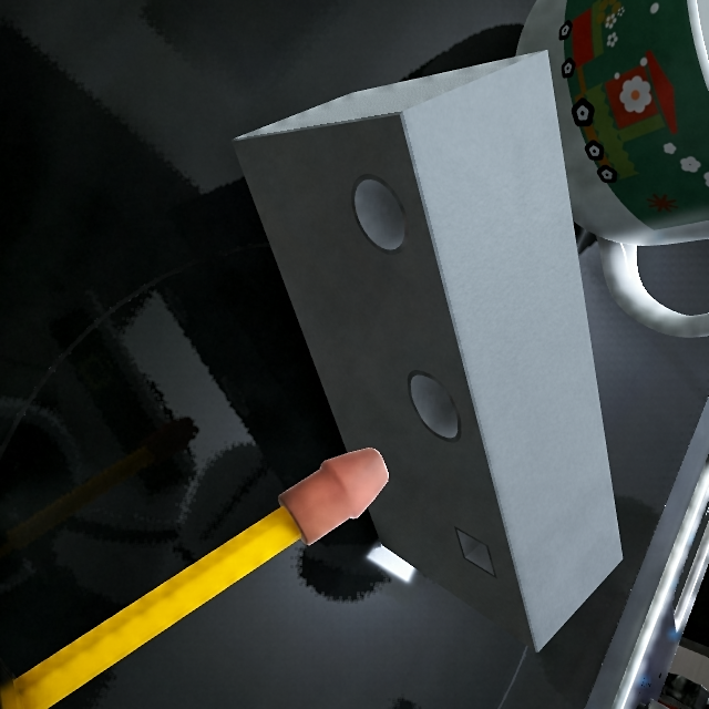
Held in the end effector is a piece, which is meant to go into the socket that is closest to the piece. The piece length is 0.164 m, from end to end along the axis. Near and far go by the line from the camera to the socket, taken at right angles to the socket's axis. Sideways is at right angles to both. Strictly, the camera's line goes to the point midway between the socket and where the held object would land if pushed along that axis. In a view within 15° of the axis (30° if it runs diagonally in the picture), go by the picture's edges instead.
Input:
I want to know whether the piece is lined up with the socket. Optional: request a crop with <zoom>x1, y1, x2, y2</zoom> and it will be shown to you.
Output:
<zoom>140, 250, 530, 640</zoom>
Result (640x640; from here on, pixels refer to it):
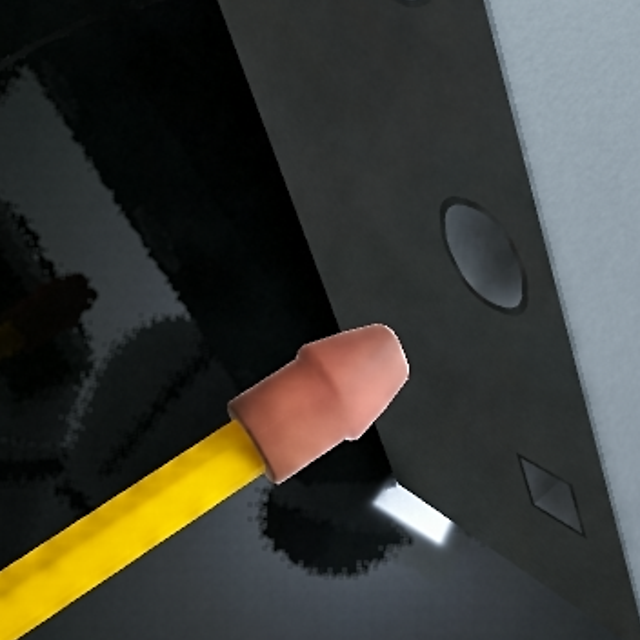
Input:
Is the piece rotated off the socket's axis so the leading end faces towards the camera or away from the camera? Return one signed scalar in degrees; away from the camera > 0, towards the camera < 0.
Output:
-8
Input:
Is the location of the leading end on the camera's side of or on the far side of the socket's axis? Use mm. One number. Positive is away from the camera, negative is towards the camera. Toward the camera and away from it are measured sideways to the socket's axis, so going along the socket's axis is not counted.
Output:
-2.7
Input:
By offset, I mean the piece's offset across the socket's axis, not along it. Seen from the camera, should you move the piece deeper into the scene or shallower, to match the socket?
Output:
Deeper
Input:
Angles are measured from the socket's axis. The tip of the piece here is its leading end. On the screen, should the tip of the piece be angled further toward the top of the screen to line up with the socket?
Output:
Yes
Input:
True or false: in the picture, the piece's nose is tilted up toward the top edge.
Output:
False
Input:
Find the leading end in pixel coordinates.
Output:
x=396, y=348
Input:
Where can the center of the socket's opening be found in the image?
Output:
x=482, y=256
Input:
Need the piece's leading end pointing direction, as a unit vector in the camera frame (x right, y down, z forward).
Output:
[0.82, -0.48, 0.32]
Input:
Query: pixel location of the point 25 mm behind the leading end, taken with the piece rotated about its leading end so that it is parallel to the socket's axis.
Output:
x=242, y=464
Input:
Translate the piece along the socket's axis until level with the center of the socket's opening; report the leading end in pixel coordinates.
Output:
x=503, y=267
